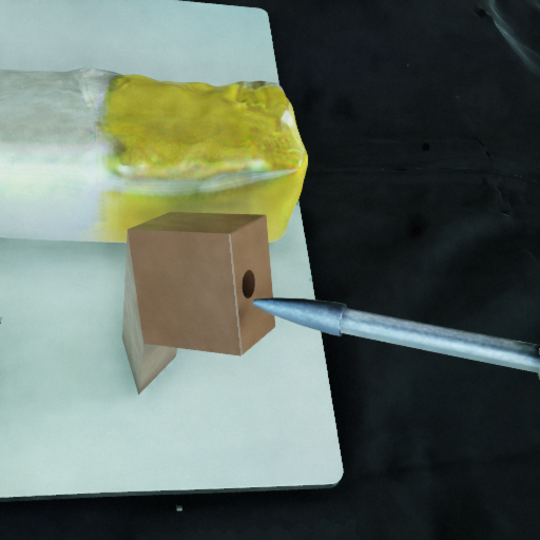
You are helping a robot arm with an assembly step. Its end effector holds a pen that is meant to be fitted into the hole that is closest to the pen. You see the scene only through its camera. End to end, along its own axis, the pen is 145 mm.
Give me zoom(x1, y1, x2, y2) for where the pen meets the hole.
zoom(200, 220, 360, 380)
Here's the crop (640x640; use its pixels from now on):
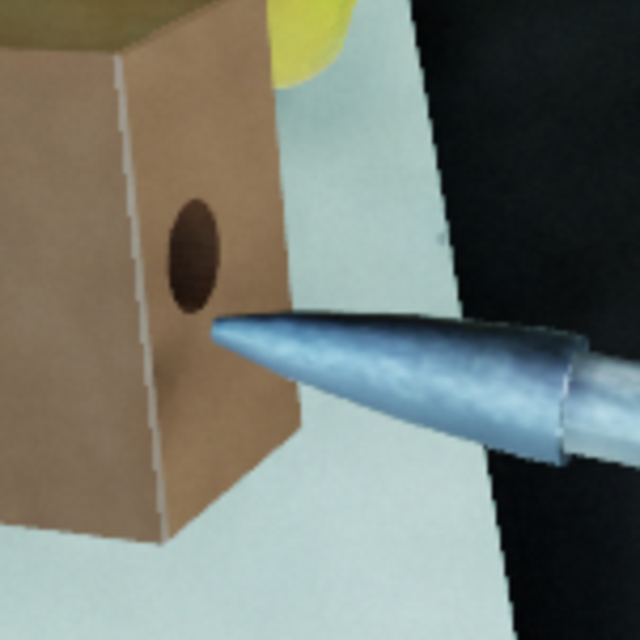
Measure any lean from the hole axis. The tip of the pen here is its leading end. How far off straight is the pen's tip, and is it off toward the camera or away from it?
8°, toward the camera
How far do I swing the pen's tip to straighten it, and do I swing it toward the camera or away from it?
8°, away from the camera
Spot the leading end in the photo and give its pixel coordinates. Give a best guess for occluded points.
[215, 328]
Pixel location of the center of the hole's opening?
[193, 256]
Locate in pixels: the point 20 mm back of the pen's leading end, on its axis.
[455, 376]
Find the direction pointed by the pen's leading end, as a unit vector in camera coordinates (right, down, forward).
[-0.93, -0.17, 0.32]
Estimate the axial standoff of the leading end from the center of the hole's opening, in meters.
0.0028
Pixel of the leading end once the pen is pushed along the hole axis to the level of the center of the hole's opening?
[184, 326]
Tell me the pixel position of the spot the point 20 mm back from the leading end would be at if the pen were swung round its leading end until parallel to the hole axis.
[447, 349]
